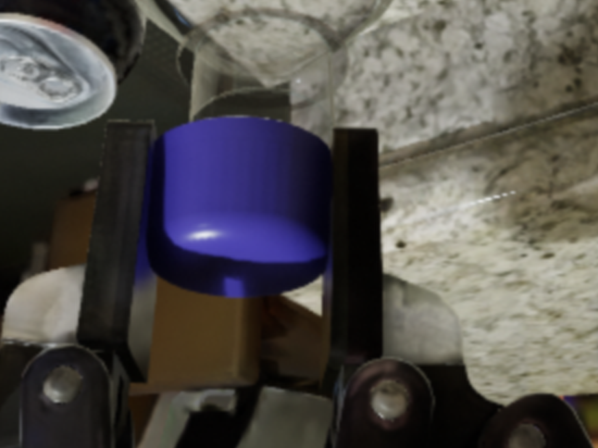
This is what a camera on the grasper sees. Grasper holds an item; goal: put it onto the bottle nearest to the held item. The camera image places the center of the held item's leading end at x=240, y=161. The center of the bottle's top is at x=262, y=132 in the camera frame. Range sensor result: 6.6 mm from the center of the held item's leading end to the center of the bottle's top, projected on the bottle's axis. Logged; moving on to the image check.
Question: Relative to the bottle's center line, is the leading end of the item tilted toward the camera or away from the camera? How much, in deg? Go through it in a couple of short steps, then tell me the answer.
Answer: Leading end at x=240, y=161
20 mm back along its center line: x=237, y=274
If it were straight, that would be at x=235, y=273
The difference has a component of 0.8 px away from the camera
At about 2.2 px/mm, that's 0.8 / 2.2 = 0.4 mm
Its tail end leans asin(0.4 / 20) = 1° that way, so its leading end points toward the camera
So: toward, 1°
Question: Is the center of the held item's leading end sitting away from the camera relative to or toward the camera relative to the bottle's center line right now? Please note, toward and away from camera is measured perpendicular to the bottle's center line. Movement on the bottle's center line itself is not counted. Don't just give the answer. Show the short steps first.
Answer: Leading end at x=240, y=161, bottle at x=262, y=132
Gap along the axis ≈ 6.6 mm
Pushed straight on, it lands at x=241, y=127
Its miss has a component of 4.2 px toward the camera
Scale that way ≈ 2.96 px/mm
Offset = 4.2 / 2.96 = 1.4 mm
So: toward
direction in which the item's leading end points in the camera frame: [0.06, -0.84, 0.55]
